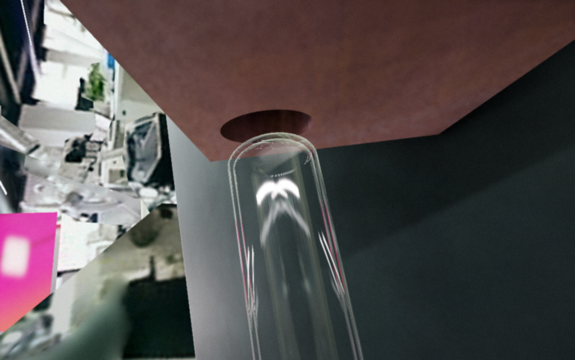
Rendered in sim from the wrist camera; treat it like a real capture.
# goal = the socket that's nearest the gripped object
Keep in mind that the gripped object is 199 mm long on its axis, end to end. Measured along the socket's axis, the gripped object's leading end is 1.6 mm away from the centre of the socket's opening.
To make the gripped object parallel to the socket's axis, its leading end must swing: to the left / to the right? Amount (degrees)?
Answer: Right, 3°
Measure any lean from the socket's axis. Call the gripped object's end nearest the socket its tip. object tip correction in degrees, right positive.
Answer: 3
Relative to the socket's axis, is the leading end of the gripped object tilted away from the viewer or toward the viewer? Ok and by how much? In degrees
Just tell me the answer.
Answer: Away, 4°
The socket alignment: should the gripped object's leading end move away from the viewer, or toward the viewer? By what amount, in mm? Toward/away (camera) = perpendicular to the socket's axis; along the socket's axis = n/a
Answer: Toward, 2 mm
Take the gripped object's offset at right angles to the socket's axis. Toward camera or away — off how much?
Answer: 2 mm away from the camera.
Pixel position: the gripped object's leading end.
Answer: [268, 138]
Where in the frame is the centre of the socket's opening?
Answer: [267, 128]
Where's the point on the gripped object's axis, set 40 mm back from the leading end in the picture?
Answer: [302, 325]
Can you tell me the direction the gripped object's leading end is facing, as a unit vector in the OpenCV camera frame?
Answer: [-0.18, -0.94, 0.28]
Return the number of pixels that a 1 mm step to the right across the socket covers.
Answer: 4.4
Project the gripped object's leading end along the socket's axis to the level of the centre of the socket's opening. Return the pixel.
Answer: [267, 132]
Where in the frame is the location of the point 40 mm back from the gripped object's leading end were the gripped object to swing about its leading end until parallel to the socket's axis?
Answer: [290, 324]
